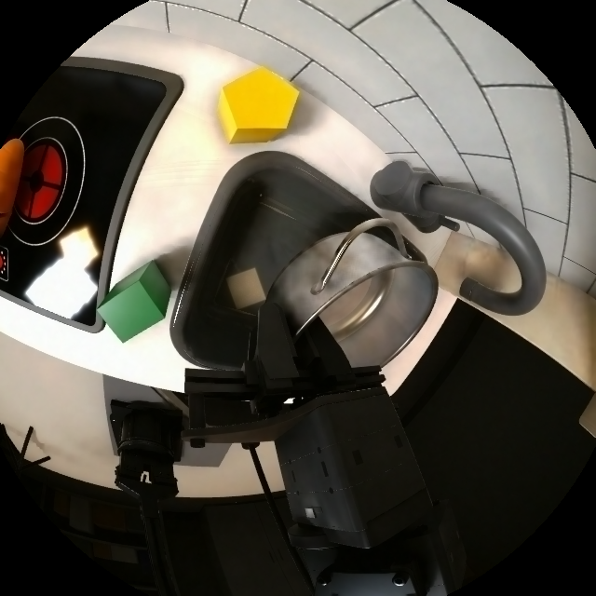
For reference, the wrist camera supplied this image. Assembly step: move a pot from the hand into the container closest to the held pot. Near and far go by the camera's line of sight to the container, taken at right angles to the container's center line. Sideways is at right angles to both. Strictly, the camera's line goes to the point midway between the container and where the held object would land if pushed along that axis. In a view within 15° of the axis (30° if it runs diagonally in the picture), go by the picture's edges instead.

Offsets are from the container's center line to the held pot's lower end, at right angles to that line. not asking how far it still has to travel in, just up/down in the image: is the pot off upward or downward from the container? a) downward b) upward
b
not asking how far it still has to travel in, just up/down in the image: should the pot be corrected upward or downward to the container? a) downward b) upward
a
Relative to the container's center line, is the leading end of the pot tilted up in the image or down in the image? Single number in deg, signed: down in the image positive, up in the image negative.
-8.7
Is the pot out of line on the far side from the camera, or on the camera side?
On the camera side, 19.2 mm.
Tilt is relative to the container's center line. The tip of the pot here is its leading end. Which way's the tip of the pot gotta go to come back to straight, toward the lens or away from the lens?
Away
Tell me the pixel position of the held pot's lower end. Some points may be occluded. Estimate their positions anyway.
[330, 293]
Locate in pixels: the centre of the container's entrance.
[329, 305]
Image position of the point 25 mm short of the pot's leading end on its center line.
[347, 315]
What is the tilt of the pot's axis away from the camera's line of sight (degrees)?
50.8
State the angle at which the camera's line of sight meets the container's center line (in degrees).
41.5
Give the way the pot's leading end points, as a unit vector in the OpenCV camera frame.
[-0.39, -0.62, 0.68]
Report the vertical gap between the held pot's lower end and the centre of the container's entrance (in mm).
12.8
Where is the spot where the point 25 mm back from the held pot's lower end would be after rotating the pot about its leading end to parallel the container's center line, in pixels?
[348, 308]
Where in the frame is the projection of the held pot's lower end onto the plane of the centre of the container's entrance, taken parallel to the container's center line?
[322, 286]
